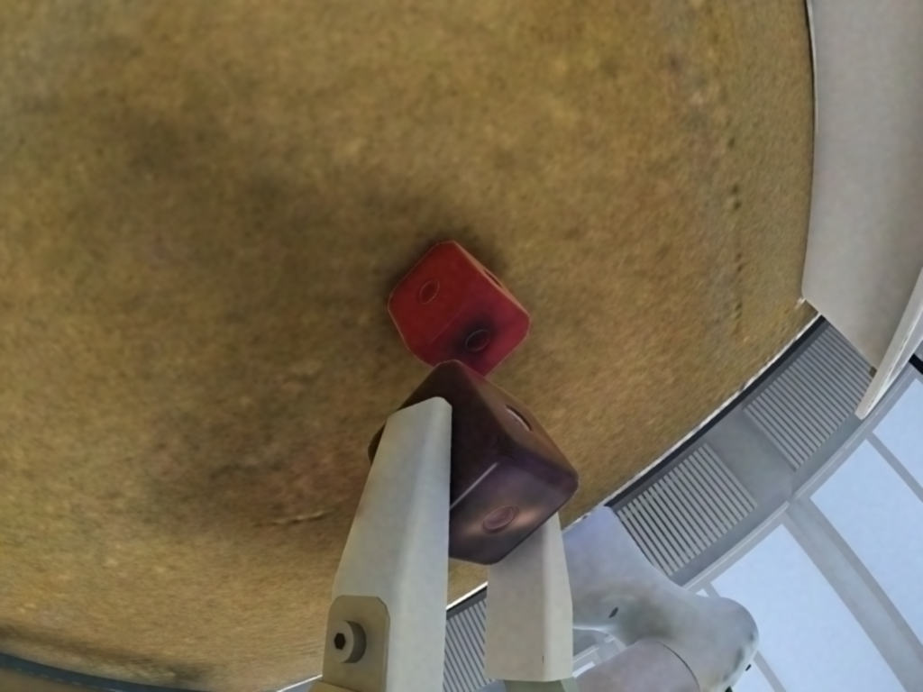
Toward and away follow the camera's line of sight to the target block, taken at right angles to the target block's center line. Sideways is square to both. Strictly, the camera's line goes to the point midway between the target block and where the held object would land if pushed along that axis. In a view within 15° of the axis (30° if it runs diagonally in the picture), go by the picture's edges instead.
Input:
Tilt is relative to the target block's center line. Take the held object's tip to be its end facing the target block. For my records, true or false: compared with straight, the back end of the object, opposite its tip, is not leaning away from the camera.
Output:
True
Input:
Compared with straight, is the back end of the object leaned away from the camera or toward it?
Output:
Toward the camera
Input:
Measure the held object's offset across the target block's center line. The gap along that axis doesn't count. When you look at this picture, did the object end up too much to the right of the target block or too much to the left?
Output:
left
